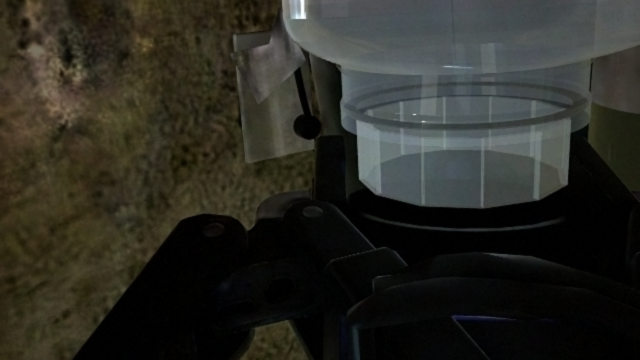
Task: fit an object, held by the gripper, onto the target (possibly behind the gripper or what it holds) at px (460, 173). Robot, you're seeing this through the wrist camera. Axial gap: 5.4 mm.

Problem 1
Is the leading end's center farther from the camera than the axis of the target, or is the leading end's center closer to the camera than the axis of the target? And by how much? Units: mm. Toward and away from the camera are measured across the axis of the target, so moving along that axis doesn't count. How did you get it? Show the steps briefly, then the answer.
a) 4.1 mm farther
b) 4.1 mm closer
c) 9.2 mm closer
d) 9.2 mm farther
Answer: Leading end at (458, 200), target at (460, 173)
Gap along the axis ≈ 5.4 mm
Pushed straight on, it lands at (458, 178)
Its miss has a component of 5.1 px closer to the camera
Scale that way ≈ 1.24 px/mm
Offset = 5.1 / 1.24 = 4.1 mm
Final answer: b
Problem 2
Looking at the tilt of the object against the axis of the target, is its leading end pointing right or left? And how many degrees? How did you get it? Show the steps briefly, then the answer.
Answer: Leading end at (458, 200)
10 mm back along its center line: (457, 240)
If it were straight, that would be at (458, 239)
The difference has a component of 0.6 px left
At about 4.22 px/mm, that's 0.6 / 4.22 = 0.1 mm
Its tail end leans asin(0.1 / 10) = 1° that way, so its leading end points right
Final answer: 1 degree right
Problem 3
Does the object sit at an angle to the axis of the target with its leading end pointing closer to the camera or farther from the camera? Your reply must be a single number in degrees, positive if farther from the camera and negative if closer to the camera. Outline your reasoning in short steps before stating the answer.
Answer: Leading end at (458, 200)
10 mm back along its center line: (457, 240)
If it were straight, that would be at (458, 239)
The difference has a component of 1.8 px closer to the camera
At about 1.61 px/mm, that's 1.8 / 1.61 = 1.1 mm
Its tail end leans asin(1.1 / 10) = 6° that way, so its leading end points farther from the camera
Final answer: 6
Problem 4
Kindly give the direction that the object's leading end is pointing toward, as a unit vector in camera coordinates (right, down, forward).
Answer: [-0.02, -0.98, -0.19]
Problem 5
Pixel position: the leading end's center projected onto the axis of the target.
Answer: (460, 194)
